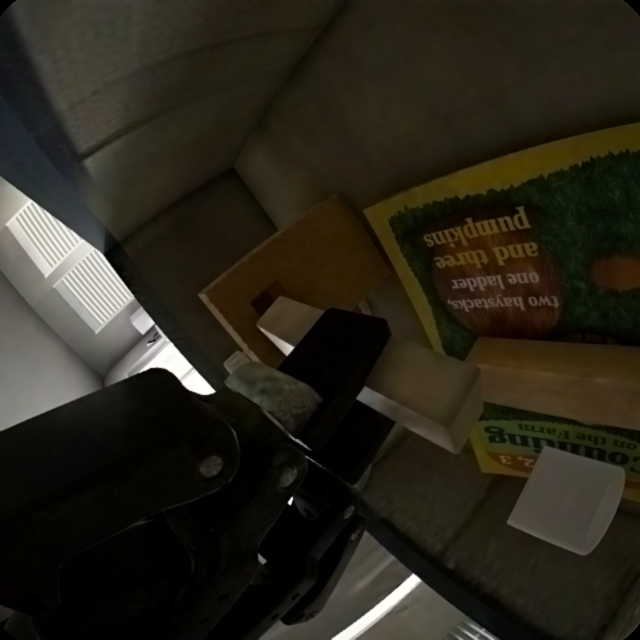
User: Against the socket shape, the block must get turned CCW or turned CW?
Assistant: CW

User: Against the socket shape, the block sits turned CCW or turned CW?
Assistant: CCW

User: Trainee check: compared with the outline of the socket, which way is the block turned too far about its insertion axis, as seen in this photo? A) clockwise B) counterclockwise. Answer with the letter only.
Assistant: B

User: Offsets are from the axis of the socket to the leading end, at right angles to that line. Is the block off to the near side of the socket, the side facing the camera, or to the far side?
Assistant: near

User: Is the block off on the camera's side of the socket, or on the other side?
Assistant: the camera's side

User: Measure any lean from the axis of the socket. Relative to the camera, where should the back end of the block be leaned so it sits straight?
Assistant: Toward the camera

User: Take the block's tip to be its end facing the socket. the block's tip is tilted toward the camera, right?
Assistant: yes

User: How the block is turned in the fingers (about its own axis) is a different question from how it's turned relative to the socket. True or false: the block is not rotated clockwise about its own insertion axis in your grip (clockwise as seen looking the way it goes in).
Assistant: True

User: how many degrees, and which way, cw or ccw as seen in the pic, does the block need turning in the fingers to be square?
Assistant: 6° cw

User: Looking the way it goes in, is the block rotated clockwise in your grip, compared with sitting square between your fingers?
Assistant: No

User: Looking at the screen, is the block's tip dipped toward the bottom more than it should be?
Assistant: No

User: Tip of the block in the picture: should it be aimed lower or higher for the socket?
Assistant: lower

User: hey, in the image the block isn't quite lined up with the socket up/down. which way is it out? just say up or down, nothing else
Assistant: down

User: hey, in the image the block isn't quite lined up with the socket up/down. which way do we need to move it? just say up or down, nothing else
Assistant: up
